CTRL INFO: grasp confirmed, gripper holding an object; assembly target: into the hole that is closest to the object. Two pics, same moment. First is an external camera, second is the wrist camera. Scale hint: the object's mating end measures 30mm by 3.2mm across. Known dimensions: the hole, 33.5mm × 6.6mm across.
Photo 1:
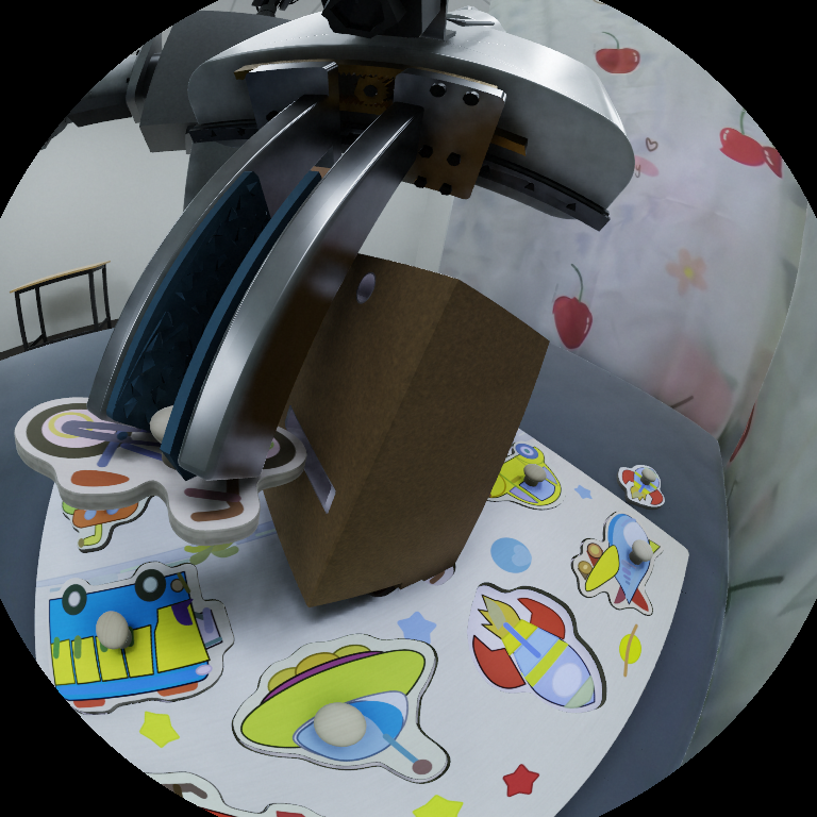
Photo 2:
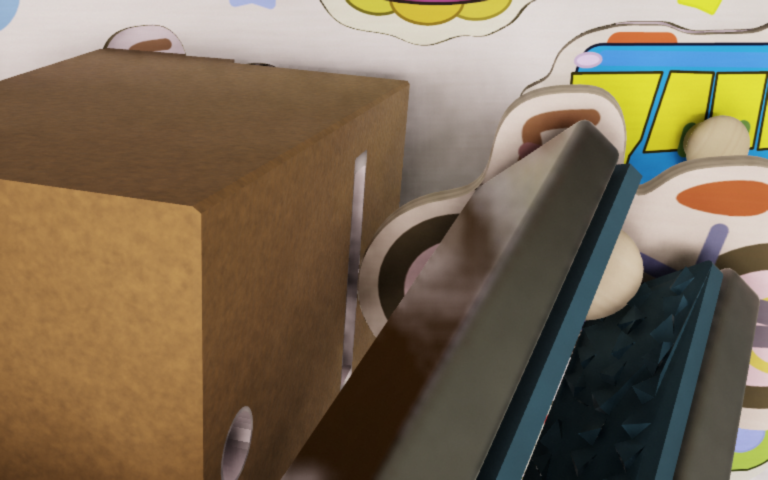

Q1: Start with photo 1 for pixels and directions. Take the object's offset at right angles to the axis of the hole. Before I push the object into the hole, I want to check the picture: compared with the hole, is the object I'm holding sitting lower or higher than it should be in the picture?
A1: higher
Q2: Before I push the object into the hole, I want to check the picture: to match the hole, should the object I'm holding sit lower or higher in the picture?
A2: lower
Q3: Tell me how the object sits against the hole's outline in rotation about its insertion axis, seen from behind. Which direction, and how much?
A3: Counterclockwise, 9 degrees
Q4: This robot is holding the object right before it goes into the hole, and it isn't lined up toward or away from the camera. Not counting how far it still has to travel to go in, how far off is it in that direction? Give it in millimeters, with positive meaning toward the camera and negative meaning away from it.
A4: +1.7 mm
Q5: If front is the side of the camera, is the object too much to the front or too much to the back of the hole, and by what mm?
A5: Too much to the front, 1.7 mm.
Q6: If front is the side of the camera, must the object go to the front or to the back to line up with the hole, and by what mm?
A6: To the back, 1.7 mm.
